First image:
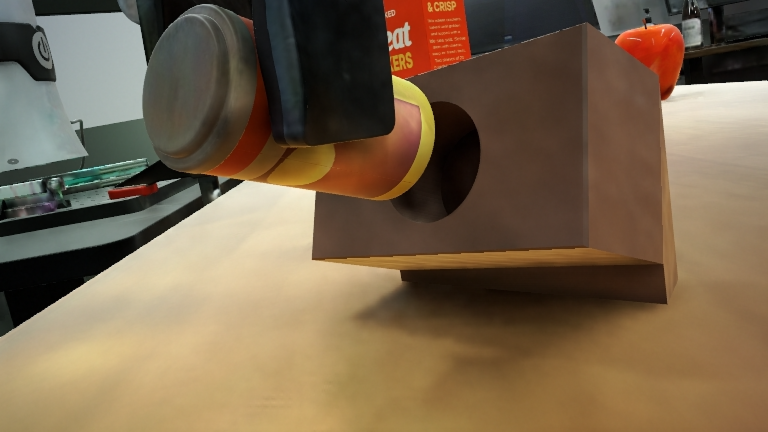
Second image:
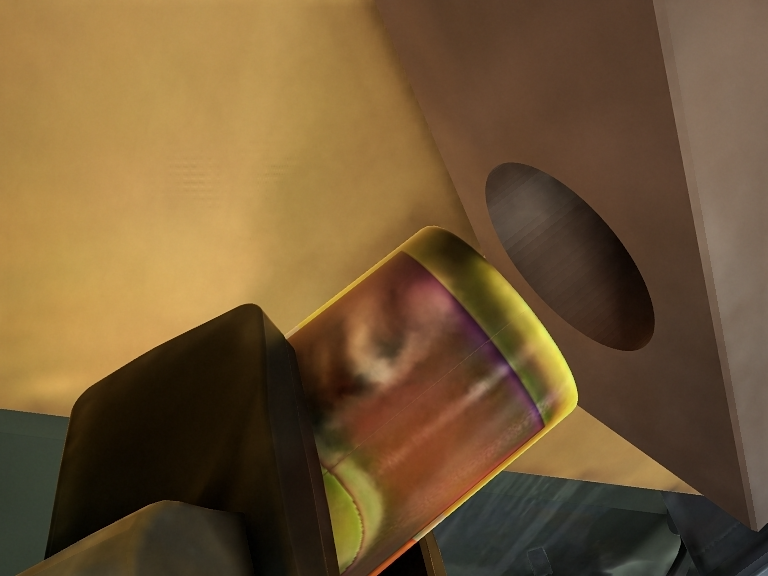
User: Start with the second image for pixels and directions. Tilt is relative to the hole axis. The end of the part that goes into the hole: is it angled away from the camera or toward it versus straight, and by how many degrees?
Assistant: Toward the camera, 5°

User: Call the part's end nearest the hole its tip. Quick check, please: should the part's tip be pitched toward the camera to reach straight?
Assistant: No

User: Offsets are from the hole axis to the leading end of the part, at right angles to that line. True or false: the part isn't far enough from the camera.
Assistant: True
